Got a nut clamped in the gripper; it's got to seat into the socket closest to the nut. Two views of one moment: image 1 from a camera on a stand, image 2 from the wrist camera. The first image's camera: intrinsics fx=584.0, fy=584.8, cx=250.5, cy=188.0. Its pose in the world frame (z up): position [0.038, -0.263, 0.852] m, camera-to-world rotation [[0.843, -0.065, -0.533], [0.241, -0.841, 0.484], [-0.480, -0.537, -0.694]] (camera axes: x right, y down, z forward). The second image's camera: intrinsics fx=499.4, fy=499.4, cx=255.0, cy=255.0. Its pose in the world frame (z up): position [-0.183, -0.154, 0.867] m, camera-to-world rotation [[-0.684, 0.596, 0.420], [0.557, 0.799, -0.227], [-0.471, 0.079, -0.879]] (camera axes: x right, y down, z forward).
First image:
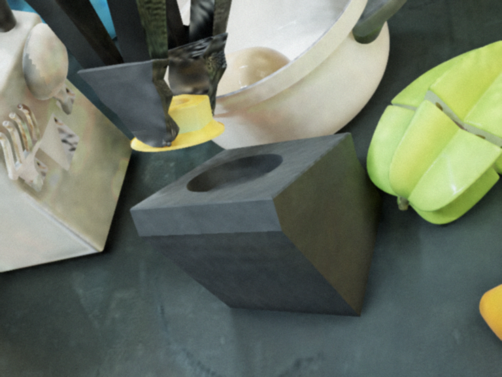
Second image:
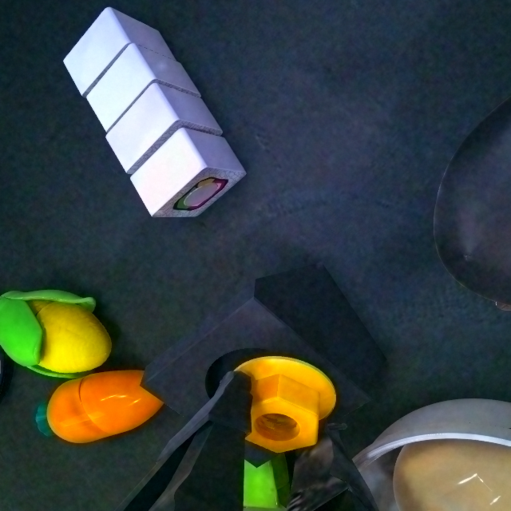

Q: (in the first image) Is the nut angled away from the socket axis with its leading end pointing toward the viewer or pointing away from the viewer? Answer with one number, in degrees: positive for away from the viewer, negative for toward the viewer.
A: 4
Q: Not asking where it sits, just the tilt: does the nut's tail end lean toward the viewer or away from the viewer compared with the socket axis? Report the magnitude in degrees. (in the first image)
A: 4 degrees toward
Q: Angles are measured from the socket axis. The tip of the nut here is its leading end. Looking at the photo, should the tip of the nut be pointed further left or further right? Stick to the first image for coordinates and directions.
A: It should be pointed further right.
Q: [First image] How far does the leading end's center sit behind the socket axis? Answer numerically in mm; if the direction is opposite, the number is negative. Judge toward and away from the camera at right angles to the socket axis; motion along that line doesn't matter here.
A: 7.6
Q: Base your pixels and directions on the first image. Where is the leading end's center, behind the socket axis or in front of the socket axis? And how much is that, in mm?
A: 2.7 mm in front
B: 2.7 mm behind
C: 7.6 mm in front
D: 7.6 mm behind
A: D
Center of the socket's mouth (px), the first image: (234, 172)
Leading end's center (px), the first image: (178, 136)
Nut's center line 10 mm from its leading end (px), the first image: (172, 109)
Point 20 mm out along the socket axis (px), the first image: (218, 119)
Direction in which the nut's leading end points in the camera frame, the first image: [0.15, 0.93, 0.34]
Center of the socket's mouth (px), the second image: (254, 386)
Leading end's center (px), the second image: (281, 393)
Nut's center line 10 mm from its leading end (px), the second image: (277, 420)
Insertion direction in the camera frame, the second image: [0.05, -0.51, 0.86]
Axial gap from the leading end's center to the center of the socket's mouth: 17.1 mm
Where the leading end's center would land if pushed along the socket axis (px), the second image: (281, 356)
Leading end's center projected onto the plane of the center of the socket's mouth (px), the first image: (192, 180)
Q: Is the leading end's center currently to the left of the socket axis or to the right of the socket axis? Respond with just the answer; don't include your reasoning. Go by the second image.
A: Right
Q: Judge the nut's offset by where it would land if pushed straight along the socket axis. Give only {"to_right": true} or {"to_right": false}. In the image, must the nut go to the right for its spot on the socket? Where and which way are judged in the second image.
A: {"to_right": false}
